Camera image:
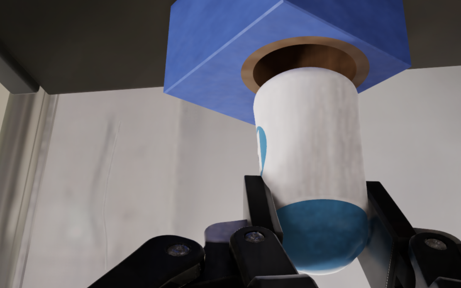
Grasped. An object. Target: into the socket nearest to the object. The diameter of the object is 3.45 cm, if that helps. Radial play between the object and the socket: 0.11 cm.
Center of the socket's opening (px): [304, 73]
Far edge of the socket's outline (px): [305, 98]
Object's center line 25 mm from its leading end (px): [310, 160]
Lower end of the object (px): [304, 97]

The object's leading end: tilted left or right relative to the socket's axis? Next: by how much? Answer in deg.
2° left

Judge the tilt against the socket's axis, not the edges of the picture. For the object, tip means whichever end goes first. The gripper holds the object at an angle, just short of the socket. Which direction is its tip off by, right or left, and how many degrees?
Left, 2 degrees

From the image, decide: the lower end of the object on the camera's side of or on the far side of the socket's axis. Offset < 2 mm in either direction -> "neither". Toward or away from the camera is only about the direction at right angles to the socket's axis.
Camera's side

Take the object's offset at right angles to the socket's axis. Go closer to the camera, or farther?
Farther.
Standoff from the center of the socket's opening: 14.2 mm

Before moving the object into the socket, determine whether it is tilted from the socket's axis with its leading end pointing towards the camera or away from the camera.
Away

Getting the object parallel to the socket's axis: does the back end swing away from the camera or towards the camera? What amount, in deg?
9° away
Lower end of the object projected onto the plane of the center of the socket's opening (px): [303, 61]
